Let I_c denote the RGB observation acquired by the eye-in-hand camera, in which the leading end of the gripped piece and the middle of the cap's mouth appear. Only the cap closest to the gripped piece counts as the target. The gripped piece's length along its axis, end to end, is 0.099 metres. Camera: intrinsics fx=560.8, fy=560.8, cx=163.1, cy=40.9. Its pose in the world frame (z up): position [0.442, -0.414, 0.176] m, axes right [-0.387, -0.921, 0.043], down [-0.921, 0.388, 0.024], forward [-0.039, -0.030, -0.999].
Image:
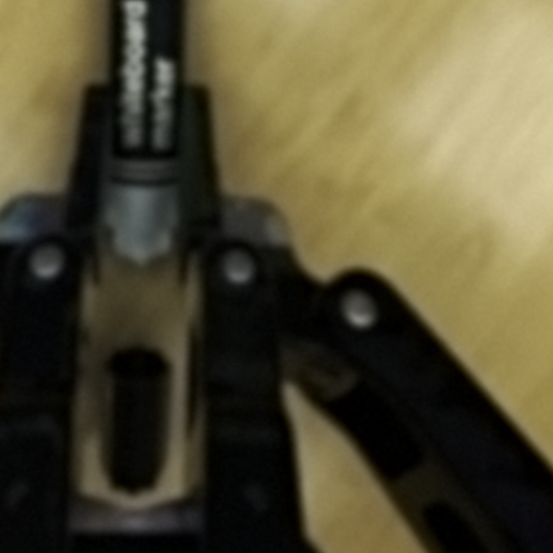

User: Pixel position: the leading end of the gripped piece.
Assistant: [140, 264]

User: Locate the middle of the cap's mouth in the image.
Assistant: [137, 364]

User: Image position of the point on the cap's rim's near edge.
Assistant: [136, 382]

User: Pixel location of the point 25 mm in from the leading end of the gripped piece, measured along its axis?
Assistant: [143, 159]

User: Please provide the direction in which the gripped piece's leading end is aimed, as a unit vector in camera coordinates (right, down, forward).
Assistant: [-0.03, 1.00, 0.03]

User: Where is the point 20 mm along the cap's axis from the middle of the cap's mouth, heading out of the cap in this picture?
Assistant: [140, 280]

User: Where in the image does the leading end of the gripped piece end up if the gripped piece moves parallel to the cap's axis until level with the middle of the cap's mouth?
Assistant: [137, 360]

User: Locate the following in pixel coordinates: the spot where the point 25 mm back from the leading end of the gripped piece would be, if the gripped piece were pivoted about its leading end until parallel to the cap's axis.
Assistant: [145, 159]

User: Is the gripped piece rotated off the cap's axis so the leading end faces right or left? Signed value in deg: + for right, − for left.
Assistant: +1

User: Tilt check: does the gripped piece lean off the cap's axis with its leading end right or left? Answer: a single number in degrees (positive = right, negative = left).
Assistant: +1

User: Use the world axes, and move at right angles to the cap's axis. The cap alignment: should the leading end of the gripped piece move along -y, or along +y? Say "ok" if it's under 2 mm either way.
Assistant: ok

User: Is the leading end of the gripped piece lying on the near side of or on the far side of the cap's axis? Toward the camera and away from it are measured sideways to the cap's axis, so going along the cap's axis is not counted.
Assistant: Far side

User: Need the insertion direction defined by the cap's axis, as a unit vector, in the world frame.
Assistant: [-0.91, 0.42, 0.00]

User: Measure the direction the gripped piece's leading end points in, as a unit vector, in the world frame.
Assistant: [-0.91, 0.41, -0.01]

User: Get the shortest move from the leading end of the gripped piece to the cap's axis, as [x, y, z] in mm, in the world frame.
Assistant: [0.0, 0.0, 1.5]
